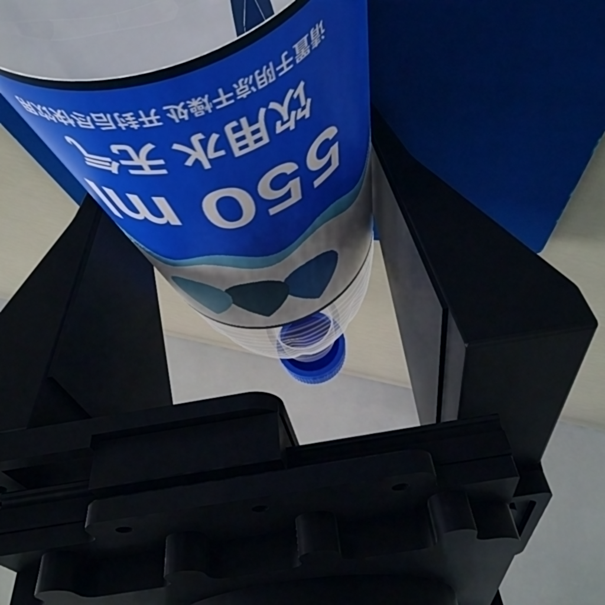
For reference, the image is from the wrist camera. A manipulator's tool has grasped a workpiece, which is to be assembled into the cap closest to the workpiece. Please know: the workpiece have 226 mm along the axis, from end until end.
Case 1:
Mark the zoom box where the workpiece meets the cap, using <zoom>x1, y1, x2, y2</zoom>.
<zoom>210, 240, 400, 430</zoom>
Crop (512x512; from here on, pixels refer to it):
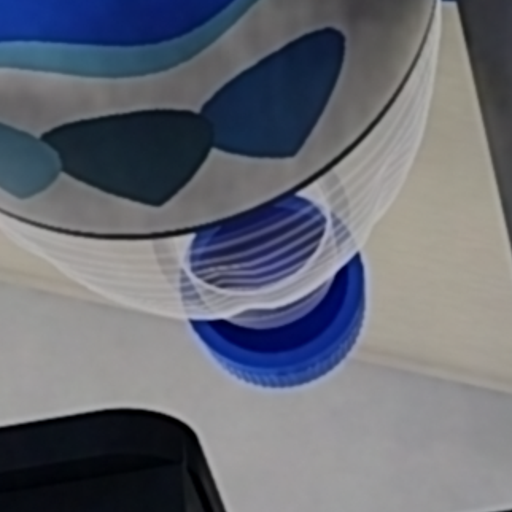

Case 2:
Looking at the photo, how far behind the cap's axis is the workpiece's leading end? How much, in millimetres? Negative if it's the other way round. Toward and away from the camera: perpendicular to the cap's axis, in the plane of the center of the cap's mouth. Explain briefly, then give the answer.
Leading end at x=263, y=256, cap at x=271, y=278
Gap along the axis ≈ 1.7 mm
Pushed straight in, it lands at x=264, y=260
Its miss has a component of 19.3 px away from the viewer
Scale that way ≈ 5.54 px/mm
Offset = 19.3 / 5.54 = 3.5 mm
=> 3.5

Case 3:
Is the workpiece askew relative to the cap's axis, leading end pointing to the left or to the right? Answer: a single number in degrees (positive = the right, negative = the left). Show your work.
Leading end at x=263, y=256
50 mm back along its center line: x=217, y=141
If it were straight, that would be at x=221, y=136
The difference has a component of 5.7 px to the left
At about 7.24 px/mm, that's 5.7 / 7.24 = 0.8 mm
Its back end leans asin(0.8 / 50) = 1° that way, so its leading end points to the right
=> 1

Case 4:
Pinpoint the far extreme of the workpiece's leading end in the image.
x=240, y=192

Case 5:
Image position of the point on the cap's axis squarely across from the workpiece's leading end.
x=269, y=275
